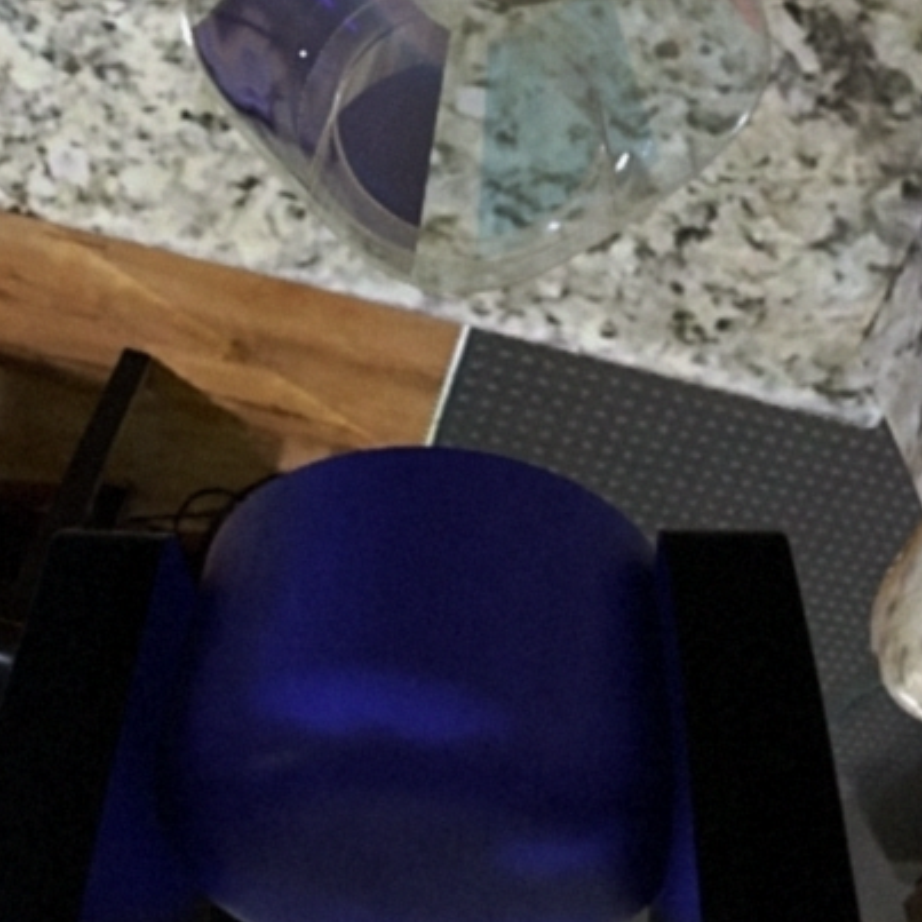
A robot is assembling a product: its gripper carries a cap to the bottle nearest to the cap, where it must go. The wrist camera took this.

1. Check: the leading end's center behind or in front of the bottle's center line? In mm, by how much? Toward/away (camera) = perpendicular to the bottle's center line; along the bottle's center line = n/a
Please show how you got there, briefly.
Leading end at (436, 620), bottle at (461, 207)
Gap along the axis ≈ 31.7 mm
Pushed straight on, it lands at (454, 353)
Its miss has a component of 146.0 px away from the viewer
Scale that way ≈ 10.19 px/mm
Offset = 146.0 / 10.19 = 14.3 mm
Answer: behind, 14.3 mm
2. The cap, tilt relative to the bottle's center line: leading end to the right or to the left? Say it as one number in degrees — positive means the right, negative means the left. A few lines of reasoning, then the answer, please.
Leading end at (436, 620)
20 mm back along its center line: (409, 891)
If it were straight, that would be at (419, 885)
The difference has a component of 10.0 px to the left
At about 18.36 px/mm, that's 10.0 / 18.36 = 0.5 mm
Its back end leans asin(0.5 / 20) = 1° that way, so its leading end points to the right
Answer: 1
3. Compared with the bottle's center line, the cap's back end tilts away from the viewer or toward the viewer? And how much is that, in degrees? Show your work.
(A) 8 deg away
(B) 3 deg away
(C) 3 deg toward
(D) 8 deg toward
If it were straight, the cap would be seen about 47° from end-on
It's seen about 50° from end-on
Its back end leans 50 - 47 = 3° away from the viewer, so its leading end points toward the viewer
Answer: B
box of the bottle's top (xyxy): [307, 60, 618, 338]
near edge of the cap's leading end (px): (448, 442)
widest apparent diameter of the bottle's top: 312 px
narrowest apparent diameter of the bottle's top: 277 px
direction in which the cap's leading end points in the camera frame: [0.06, -0.60, 0.80]
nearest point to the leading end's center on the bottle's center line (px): (444, 452)
